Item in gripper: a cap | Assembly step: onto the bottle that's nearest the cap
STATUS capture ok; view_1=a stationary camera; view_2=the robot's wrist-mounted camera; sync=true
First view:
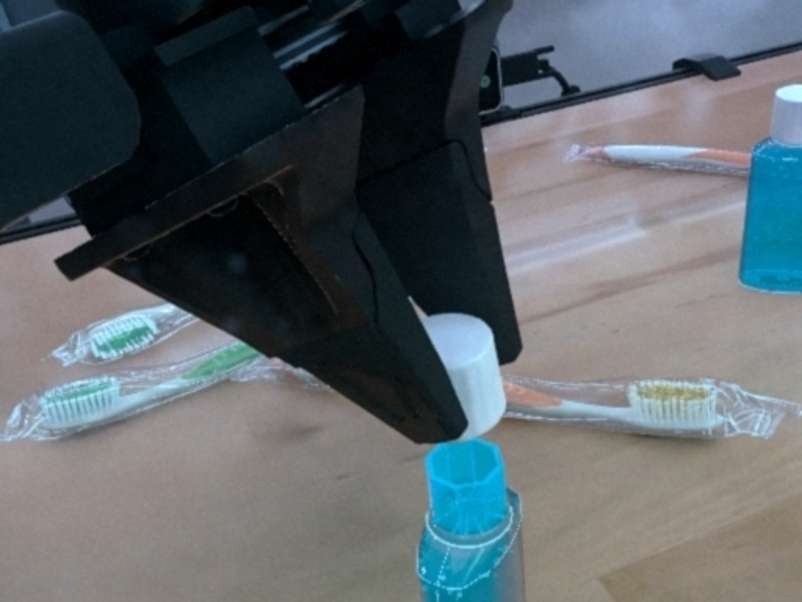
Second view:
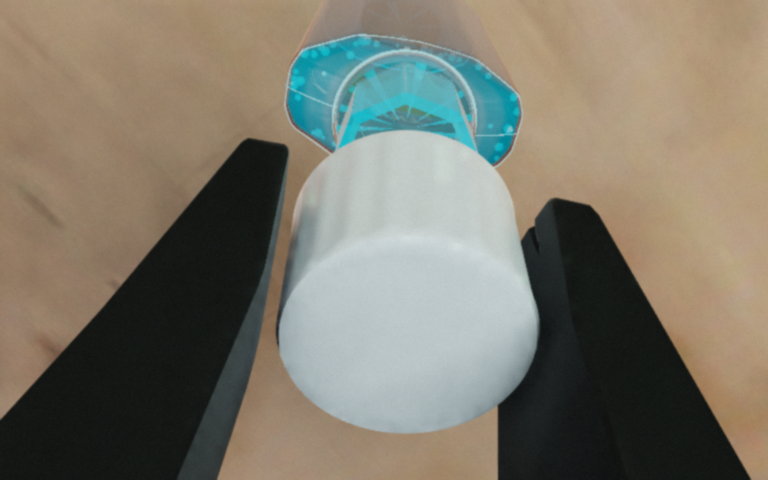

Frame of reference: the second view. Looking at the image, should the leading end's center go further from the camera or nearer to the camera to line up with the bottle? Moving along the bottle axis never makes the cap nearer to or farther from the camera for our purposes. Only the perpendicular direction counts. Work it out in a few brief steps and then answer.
The second view: leading end at (403, 229), bottle at (406, 164)
The first view: leading end at (453, 410), bottle at (464, 461)
Let g be the gap along the axis, d the offset away from the second view's camera, and s the offset to the right in the second view
s ≈ -0.5 mm
In the second view it looks 6.8 mm out along the axis: 0.37 g + 0.93 d + 0.01 s = 6.8
In the first view it looks 11.2 mm out along the axis: 0.76 g + 0.17 d - 0.63 s = 11.2
Solving: g = 13.9 mm, d = 1.8 mm
Answer: Nearer
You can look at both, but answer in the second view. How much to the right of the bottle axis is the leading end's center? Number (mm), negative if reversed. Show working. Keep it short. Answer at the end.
Leading end at (403, 229), bottle at (406, 164)
Gap along the axis ≈ 14.0 mm
Pushed straight on, it lands at (402, 177)
Its miss has a component of 3.8 px to the left
Scale that way ≈ 8.21 px/mm
Offset = 3.8 / 8.21 = 0.5 mm
Answer: -0.5
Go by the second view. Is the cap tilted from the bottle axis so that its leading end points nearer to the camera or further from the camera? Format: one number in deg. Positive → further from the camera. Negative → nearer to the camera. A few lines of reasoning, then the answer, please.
If it were straight, the cap would be seen about 27° from end-on
It's seen about 32° from end-on
Its back end leans 32 - 27 = 5° further from the camera, so its leading end points nearer to the camera
Answer: -5
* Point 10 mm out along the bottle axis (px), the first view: (461, 426)
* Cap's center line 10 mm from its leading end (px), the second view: (405, 286)
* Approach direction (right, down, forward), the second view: [0.02, -0.47, 0.88]
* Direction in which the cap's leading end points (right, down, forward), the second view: [0.01, -0.54, 0.84]
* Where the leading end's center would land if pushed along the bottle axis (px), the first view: (457, 459)
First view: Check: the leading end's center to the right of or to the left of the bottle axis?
Left
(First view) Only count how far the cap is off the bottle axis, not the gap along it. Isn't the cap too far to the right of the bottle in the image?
No
